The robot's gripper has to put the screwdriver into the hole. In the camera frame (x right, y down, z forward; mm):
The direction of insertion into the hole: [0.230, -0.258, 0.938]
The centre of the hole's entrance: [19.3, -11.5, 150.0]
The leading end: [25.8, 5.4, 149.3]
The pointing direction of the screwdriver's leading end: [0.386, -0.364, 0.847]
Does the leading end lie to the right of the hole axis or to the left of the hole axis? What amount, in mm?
7.5 mm right
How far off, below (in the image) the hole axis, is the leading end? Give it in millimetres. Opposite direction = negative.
+16.1
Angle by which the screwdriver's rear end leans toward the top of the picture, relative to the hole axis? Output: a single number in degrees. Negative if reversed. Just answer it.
-7.3
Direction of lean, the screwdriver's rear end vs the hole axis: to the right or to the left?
left
